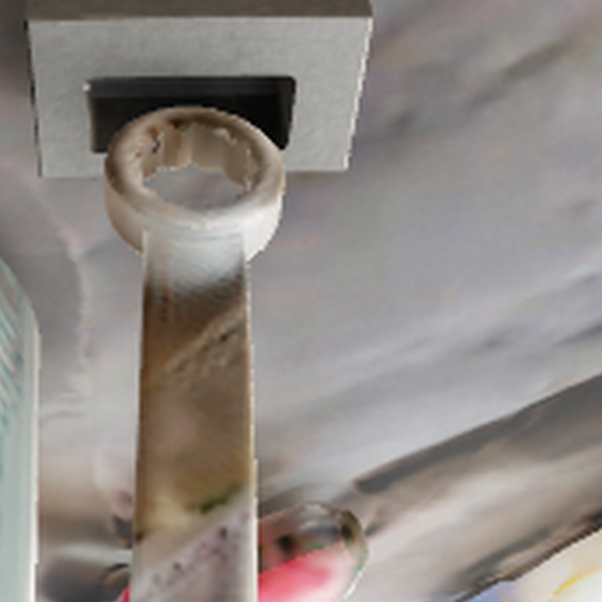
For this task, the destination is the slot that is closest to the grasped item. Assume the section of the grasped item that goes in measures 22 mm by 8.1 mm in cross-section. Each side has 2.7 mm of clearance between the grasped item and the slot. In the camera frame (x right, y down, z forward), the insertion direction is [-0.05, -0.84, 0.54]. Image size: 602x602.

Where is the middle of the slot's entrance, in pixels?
(190, 114)
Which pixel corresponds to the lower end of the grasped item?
(192, 126)
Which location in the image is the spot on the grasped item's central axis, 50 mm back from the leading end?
(181, 452)
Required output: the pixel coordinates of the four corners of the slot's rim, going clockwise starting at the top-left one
(84, 78), (297, 75), (288, 150), (88, 154)
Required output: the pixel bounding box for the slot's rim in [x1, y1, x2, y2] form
[84, 75, 297, 154]
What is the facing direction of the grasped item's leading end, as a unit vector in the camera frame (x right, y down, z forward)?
[0.03, -0.84, 0.54]
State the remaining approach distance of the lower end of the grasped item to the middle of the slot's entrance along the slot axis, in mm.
3.0 mm
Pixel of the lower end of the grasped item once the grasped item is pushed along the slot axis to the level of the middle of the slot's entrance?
(191, 111)
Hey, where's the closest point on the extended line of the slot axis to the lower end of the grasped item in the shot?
(191, 129)
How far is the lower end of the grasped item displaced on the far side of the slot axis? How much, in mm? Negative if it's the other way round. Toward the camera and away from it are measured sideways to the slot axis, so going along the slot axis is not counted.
-0.5
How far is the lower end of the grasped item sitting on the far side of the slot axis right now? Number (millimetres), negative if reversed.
-0.5
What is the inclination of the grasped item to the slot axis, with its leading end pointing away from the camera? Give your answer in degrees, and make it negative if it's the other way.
1
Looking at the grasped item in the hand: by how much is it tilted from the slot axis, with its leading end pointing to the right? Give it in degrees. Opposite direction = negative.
5
